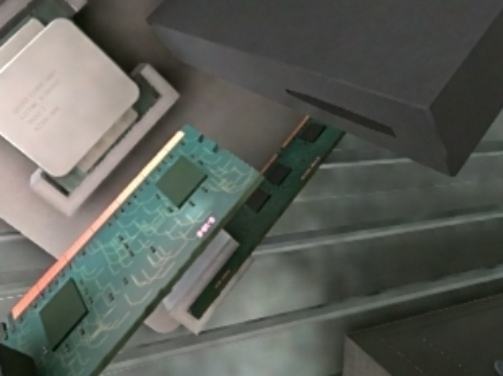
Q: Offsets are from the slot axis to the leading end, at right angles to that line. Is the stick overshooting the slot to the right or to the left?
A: left

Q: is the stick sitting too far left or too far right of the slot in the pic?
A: too far left

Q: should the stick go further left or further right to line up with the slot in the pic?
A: further right
